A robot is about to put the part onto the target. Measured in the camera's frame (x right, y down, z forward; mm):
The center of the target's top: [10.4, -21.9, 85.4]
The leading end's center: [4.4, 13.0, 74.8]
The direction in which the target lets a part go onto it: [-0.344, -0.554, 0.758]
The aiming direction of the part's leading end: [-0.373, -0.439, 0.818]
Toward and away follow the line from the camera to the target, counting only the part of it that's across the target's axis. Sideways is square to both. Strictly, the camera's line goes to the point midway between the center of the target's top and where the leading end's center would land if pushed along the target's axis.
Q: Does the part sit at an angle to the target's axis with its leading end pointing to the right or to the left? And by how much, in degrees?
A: 6 degrees left

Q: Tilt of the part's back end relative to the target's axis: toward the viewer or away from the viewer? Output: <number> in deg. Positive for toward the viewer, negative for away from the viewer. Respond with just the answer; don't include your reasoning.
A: 5

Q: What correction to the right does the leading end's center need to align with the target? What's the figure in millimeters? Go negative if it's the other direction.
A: 25.3

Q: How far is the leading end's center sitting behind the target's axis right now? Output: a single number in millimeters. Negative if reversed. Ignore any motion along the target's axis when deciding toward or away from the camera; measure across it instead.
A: 9.2
